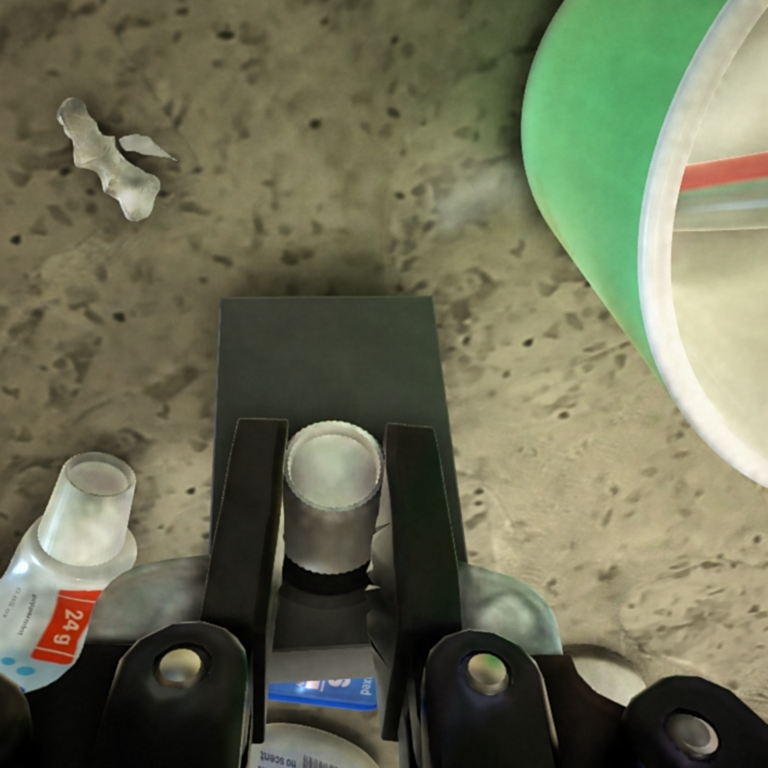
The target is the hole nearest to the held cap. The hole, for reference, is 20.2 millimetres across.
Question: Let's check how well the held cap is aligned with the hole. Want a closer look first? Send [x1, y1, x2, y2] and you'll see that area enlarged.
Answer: [230, 460, 450, 680]
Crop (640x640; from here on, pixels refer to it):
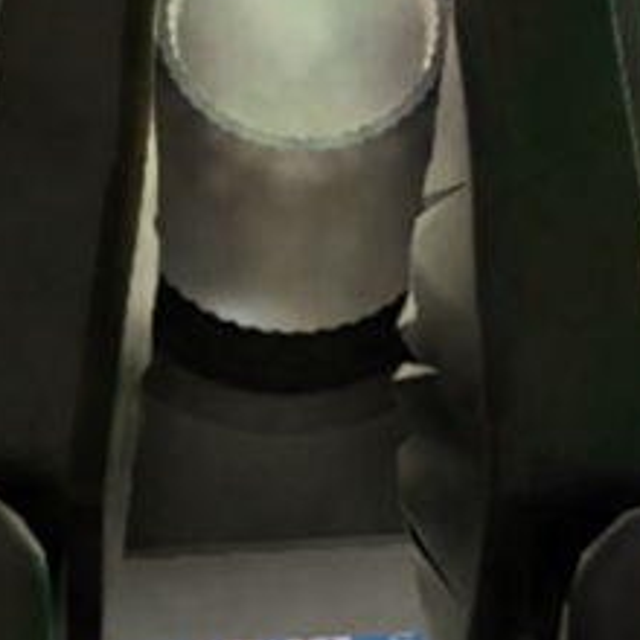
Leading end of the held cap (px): [291, 183]
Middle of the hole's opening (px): [287, 210]
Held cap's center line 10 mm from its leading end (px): [299, 92]
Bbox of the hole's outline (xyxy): [97, 40, 473, 394]
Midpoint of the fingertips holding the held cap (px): [301, 40]
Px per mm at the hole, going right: 18.6
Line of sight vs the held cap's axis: 26.1°
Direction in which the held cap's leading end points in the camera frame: [-0.09, 0.59, 0.80]
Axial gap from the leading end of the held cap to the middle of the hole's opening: 3.1 mm
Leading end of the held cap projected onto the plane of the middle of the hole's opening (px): [290, 205]
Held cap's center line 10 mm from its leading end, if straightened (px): [296, 106]

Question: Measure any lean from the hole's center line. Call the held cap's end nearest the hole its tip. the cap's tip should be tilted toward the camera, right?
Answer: no

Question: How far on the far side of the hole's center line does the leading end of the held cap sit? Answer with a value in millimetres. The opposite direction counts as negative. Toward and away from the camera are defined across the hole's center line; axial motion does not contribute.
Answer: 0.3
